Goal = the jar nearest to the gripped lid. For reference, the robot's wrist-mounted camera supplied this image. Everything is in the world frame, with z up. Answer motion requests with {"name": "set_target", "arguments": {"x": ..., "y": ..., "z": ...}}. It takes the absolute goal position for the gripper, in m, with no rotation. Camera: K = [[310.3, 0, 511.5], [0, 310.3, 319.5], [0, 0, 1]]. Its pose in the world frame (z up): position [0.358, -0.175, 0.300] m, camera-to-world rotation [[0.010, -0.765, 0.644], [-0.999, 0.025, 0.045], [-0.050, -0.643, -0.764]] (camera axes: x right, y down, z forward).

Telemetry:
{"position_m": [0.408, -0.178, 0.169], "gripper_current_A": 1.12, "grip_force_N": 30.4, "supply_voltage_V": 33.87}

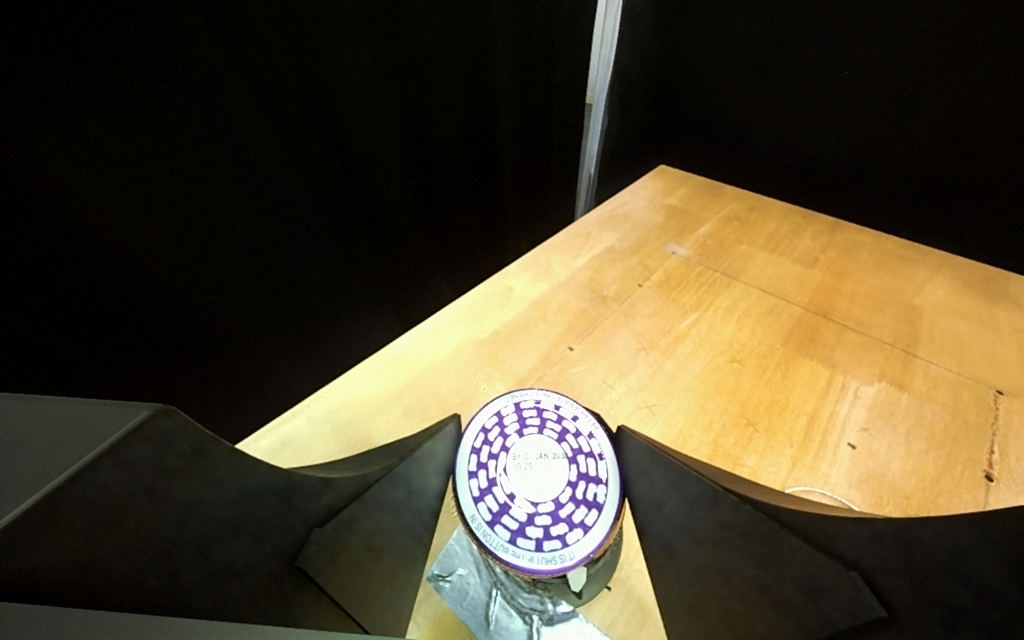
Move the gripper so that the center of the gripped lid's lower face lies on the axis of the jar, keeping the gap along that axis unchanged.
{"name": "set_target", "arguments": {"x": 0.413, "y": -0.188, "z": 0.169}}
